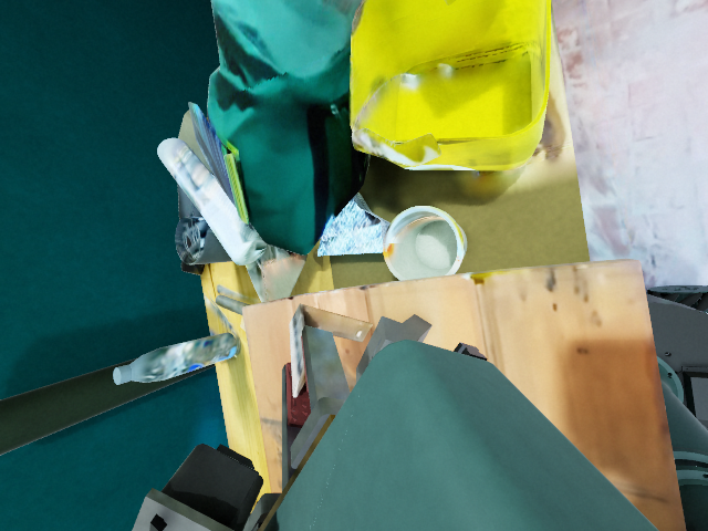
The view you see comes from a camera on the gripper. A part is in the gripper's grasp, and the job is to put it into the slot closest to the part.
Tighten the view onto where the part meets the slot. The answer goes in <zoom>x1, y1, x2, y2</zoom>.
<zoom>290, 240, 440, 390</zoom>
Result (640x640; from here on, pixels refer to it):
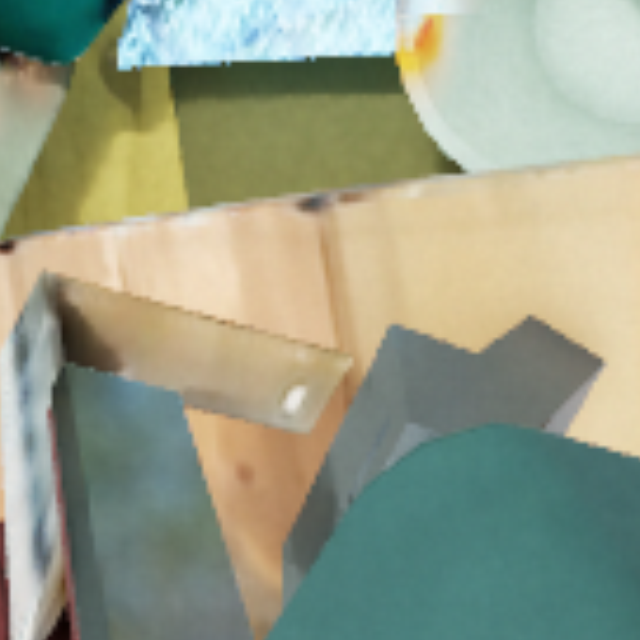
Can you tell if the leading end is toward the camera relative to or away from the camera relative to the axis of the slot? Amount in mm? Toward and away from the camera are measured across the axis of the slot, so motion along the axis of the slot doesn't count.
Can't tell exactly from this view: somewhere between 8.0 mm toward and 6.0 mm away. A closer look or another angle would help.
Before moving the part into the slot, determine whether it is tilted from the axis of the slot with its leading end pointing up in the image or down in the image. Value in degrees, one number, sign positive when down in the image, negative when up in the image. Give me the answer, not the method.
-3
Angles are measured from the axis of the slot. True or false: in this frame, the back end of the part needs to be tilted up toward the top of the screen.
True
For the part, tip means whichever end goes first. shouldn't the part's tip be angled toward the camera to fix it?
yes
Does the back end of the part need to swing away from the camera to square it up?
Yes
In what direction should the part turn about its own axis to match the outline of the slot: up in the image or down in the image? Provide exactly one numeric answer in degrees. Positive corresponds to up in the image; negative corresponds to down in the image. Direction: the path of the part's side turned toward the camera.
0
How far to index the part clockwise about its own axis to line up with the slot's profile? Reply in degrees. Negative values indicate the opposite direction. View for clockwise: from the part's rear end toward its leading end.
0
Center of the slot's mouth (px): (368, 461)
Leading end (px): (329, 395)
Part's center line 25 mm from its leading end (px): (215, 363)
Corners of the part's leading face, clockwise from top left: (351, 353), (355, 360), (308, 437), (305, 429)
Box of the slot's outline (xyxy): [347, 414, 389, 507]
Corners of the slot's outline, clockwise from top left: (388, 414), (389, 425), (348, 507), (347, 495)
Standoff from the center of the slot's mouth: 12.3 mm
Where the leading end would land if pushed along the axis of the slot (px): (388, 416)
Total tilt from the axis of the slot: 17°
